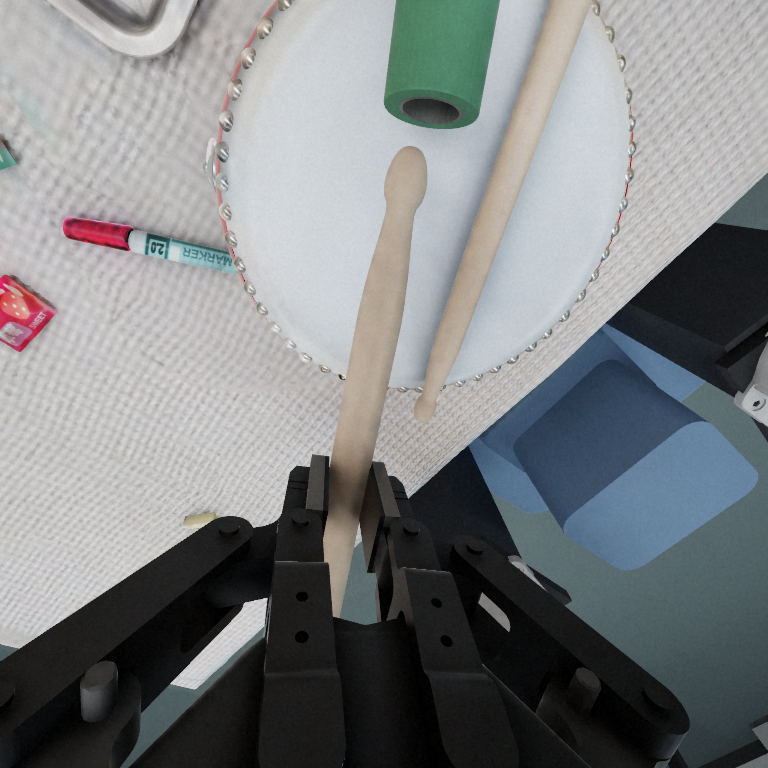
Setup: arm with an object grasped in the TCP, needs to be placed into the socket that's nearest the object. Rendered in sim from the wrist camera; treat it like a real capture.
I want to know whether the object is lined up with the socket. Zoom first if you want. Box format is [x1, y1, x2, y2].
[270, 0, 580, 310]
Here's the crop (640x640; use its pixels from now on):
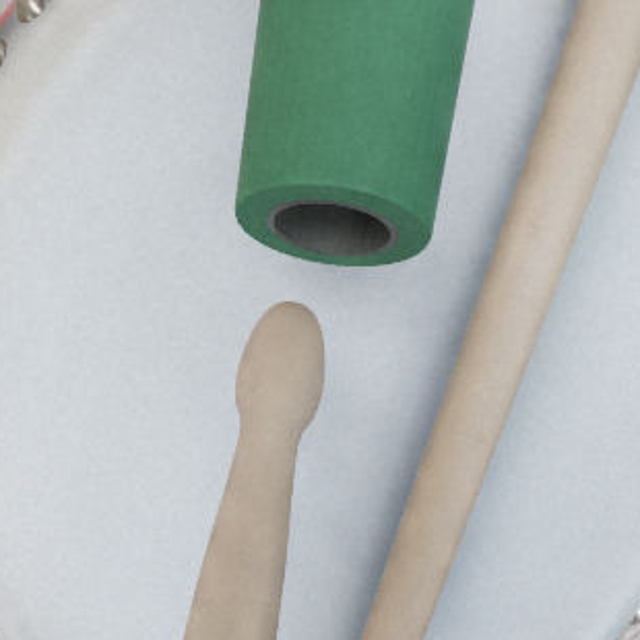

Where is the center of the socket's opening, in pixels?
(331, 229)

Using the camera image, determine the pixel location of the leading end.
(295, 304)

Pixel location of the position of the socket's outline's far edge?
(327, 251)

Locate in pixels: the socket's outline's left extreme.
(273, 221)

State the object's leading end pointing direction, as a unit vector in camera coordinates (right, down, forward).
[0.19, -0.95, -0.26]

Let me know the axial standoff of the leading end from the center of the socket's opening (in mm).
13.1

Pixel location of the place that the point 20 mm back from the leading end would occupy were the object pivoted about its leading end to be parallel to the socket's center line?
(274, 447)

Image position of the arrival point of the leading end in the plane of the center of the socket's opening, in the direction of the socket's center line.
(309, 203)

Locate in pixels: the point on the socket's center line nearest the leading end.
(317, 323)

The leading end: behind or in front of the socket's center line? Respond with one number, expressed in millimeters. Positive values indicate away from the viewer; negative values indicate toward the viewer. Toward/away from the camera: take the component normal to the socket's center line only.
-8.4

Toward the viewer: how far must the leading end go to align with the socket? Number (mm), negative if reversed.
-8.4

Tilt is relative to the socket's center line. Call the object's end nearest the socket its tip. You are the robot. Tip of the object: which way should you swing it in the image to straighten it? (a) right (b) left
b

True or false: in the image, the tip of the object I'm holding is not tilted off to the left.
True

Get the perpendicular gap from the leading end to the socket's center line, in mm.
9.2
